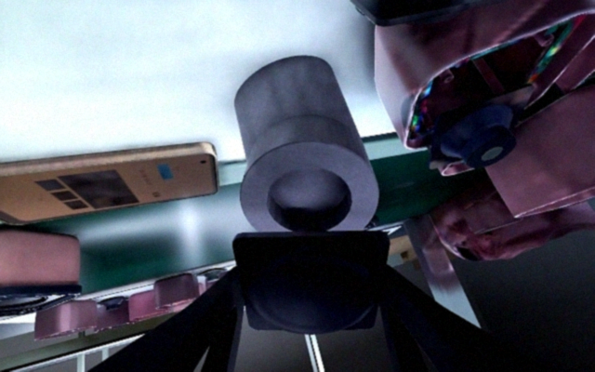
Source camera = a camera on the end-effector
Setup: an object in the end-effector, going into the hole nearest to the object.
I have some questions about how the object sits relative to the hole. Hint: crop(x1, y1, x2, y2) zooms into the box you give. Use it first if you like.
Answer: crop(160, 110, 420, 370)
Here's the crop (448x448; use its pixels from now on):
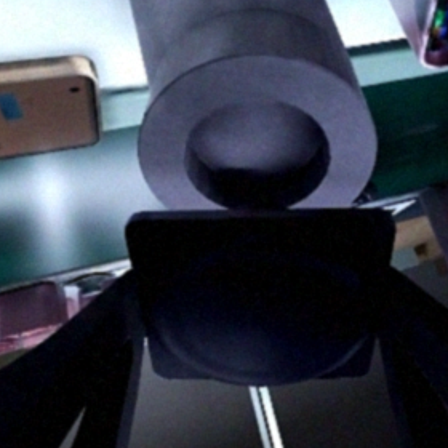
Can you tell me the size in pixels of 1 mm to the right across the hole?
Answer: 3.4
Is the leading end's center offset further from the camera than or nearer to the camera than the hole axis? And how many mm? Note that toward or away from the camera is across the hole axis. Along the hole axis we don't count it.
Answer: 3 mm further
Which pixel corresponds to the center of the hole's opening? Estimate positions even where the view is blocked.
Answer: (256, 160)
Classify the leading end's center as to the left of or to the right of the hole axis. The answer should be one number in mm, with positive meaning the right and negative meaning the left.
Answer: 0
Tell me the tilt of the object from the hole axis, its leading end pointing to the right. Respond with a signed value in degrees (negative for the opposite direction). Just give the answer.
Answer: 0
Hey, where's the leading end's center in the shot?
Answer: (258, 243)
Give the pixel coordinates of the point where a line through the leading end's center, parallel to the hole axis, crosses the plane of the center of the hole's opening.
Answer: (256, 167)
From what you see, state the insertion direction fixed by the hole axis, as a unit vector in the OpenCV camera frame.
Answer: [0.01, -0.59, 0.81]
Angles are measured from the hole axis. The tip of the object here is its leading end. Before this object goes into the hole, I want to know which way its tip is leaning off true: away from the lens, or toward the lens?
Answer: Away from the lens
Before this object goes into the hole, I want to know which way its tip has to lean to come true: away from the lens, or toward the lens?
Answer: Toward the lens
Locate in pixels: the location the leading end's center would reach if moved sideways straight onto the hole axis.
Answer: (258, 235)
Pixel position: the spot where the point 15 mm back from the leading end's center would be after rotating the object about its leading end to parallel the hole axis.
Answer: (259, 293)
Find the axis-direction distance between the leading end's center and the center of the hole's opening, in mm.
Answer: 29
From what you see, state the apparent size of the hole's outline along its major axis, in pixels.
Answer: 148
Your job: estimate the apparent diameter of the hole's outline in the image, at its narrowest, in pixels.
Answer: 115
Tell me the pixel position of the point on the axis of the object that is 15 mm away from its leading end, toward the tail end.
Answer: (259, 290)
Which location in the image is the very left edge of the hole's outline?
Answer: (183, 162)
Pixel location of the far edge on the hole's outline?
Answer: (258, 213)
